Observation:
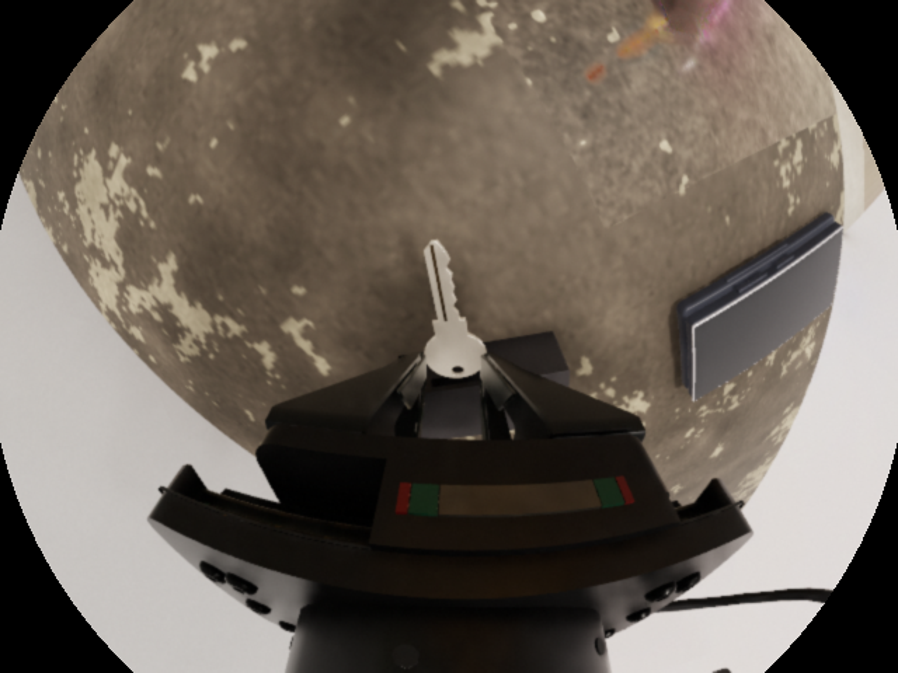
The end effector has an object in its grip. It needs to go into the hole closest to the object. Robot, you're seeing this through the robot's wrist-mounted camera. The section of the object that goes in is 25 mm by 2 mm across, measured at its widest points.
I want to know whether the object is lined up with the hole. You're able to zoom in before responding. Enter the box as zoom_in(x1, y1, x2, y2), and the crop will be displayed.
zoom_in(370, 210, 660, 500)
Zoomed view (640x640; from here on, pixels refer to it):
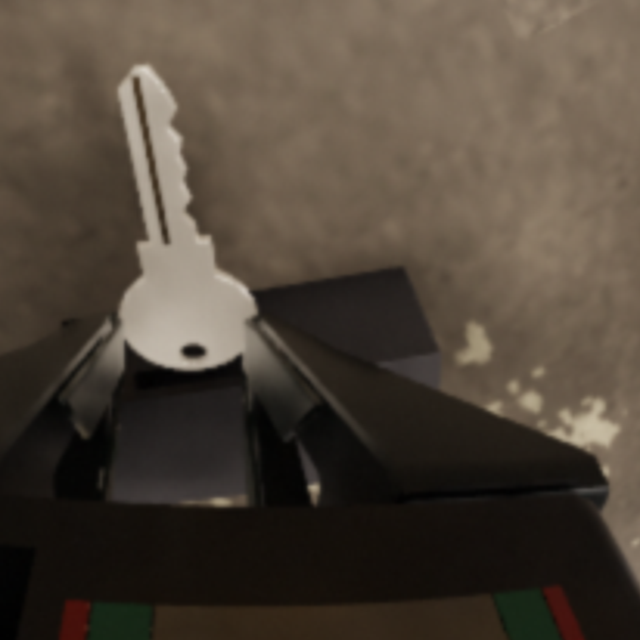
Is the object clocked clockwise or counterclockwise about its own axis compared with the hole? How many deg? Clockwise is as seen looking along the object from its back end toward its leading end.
3° clockwise
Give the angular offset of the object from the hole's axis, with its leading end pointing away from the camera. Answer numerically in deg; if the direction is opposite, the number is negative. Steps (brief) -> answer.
If it were straight, the object would be seen about 47° from end-on
It's seen about 44° from end-on
Its back end leans 47 - 44 = 3° toward the camera, so its leading end points away from the camera
Answer: 3
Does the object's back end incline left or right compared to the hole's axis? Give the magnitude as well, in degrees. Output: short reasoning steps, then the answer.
Leading end at (197, 367)
50 mm back along its center line: (152, 136)
If it were straight, that would be at (136, 132)
The difference has a component of 14.4 px right
At about 6.64 px/mm, that's 14.4 / 6.64 = 2.2 mm
Its back end leans asin(2.2 / 50) = 3° that way, so its leading end points left
Answer: 3° right
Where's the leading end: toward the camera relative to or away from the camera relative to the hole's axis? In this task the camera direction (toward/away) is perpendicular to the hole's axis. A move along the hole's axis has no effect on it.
Toward
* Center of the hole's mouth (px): (199, 372)
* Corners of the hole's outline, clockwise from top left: (133, 372), (266, 352), (269, 370), (132, 391)
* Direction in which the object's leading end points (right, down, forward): [0.15, 0.77, 0.62]
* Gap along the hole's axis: 8.2 mm
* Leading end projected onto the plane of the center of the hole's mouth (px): (204, 396)
